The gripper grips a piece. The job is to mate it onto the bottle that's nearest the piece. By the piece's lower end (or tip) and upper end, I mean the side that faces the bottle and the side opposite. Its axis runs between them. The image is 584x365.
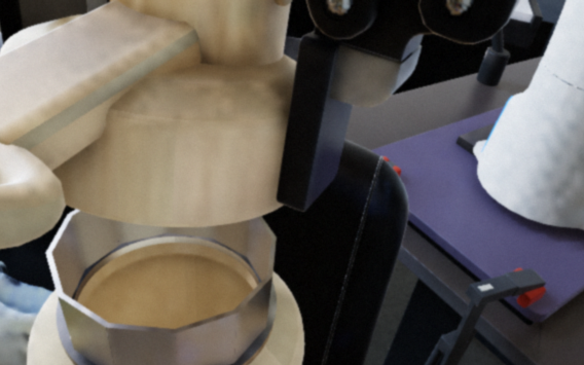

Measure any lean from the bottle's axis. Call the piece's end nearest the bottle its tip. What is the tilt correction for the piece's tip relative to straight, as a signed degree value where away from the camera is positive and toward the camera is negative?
+8°

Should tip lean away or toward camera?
away

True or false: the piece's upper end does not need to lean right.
true

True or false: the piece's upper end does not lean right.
false

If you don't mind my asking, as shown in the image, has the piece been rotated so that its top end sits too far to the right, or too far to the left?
Its top end sits 5° too far to the right.

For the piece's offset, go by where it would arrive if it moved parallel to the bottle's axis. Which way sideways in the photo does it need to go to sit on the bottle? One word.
left

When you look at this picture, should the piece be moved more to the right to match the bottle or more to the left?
left

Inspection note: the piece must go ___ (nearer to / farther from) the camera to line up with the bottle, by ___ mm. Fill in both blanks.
Nearer to, 4 mm
